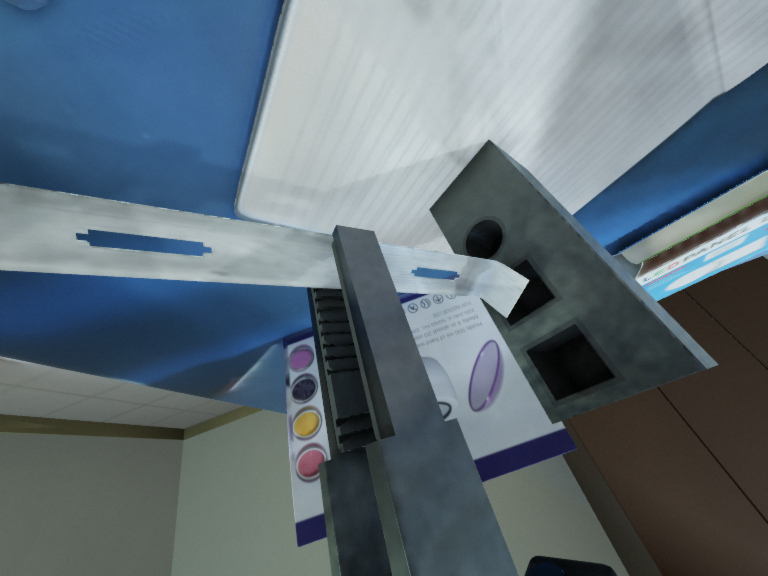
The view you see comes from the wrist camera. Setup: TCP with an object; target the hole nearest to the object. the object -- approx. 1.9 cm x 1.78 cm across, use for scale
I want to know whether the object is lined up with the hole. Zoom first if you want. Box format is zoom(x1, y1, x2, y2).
zoom(390, 170, 600, 380)
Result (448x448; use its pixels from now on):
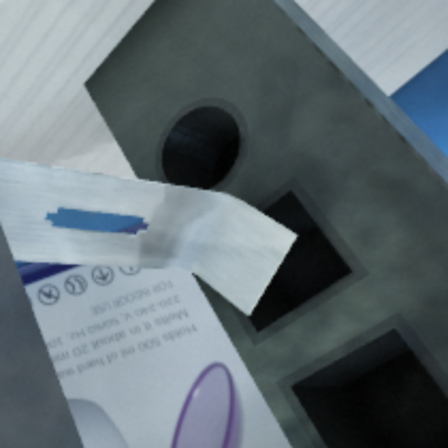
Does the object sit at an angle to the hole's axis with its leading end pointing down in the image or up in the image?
Up
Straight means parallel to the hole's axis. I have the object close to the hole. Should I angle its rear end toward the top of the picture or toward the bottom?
Top
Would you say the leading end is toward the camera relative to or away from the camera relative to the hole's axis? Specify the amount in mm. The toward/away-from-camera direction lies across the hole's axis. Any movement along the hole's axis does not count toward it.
Away, 0.8 mm
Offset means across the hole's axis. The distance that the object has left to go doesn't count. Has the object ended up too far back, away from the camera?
Yes
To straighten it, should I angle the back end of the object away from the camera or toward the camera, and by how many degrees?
Toward the camera, 5 degrees
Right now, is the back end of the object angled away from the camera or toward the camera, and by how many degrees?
Away from the camera, 5 degrees
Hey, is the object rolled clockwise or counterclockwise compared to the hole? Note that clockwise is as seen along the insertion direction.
Counterclockwise
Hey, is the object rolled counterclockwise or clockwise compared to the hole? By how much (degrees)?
Counterclockwise, 21°
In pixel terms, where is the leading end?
[240, 253]
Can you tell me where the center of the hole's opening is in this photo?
[274, 261]
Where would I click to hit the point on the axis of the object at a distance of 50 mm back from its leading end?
[49, 237]
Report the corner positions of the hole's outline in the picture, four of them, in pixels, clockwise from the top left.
[209, 253], [291, 189], [352, 271], [257, 332]
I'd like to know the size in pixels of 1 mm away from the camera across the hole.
4.4
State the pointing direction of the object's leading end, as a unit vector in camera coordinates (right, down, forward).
[0.86, 0.05, 0.52]
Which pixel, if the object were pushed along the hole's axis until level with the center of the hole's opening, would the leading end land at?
[271, 261]
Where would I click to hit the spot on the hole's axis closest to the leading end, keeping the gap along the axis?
[243, 254]
